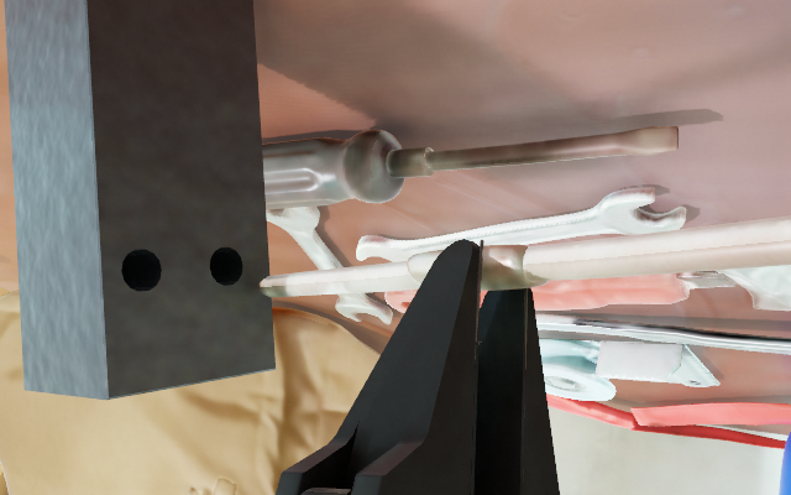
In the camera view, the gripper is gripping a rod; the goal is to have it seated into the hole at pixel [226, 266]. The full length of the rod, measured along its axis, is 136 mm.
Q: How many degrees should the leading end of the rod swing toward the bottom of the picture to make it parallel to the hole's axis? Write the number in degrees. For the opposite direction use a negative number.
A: -0.9
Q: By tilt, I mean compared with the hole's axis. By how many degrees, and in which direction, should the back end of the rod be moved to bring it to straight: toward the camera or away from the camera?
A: 12.9°, away from the camera
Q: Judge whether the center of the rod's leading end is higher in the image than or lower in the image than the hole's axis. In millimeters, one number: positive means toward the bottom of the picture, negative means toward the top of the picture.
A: +4.9
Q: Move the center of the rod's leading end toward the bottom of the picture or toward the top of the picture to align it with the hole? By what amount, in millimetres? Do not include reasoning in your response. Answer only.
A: Up, 4.9 mm
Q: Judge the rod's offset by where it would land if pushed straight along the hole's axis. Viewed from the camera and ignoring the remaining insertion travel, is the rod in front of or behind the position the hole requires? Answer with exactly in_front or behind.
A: behind
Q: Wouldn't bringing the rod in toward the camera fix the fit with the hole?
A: Yes
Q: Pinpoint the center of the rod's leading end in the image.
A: (263, 287)
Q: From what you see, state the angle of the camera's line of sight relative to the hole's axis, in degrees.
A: 36.1°
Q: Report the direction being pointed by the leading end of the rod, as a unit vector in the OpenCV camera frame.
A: [-0.58, 0.08, 0.81]
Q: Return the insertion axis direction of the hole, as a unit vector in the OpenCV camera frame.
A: [-0.75, 0.07, 0.66]
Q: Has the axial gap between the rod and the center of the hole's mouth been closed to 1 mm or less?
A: Yes
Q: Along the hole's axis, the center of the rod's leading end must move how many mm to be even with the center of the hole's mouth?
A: 1.0 mm
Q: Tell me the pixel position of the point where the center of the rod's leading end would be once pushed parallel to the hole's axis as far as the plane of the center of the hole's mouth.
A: (260, 287)
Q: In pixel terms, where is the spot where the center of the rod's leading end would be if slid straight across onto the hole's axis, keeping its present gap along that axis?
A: (229, 265)
